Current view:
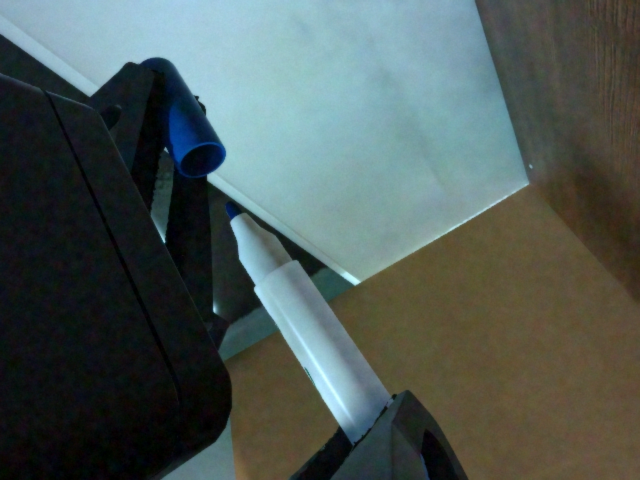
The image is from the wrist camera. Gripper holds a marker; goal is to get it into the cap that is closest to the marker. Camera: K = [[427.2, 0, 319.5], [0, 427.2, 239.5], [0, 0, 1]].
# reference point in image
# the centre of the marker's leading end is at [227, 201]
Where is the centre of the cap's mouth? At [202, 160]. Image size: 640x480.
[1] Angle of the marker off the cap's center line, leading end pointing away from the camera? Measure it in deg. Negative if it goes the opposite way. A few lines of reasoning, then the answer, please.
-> If it were straight, the marker would be seen about 60° from end-on
It's seen about 68° from end-on
Its back end leans 68 - 60 = 8° further from the camera, so its leading end points nearer to the camera
Answer: -8
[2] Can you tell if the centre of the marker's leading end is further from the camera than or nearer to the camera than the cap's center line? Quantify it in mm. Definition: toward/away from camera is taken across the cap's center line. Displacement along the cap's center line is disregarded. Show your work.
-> Leading end at [227, 201], cap at [202, 160]
Gap along the axis ≈ 11.5 mm
Pushed straight in, it lands at [211, 174]
Its miss has a component of 16.2 px further from the camera
Scale that way ≈ 1.95 px/mm
Offset = 16.2 / 1.95 = 8.3 mm
Answer: Further, 8.3 mm
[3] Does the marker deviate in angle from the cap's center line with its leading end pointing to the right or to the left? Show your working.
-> Leading end at [227, 201]
50 mm back along its center line: [318, 340]
If it were straight, that would be at [307, 345]
The difference has a component of 13.1 px to the right
At about 3.65 px/mm, that's 13.1 / 3.65 = 3.6 mm
Its back end leans asin(3.6 / 50) = 4° that way, so its leading end points to the left
Answer: Left
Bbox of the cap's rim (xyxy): [180, 144, 223, 176]
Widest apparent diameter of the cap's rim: 46 px
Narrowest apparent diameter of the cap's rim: 28 px
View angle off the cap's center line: 54°
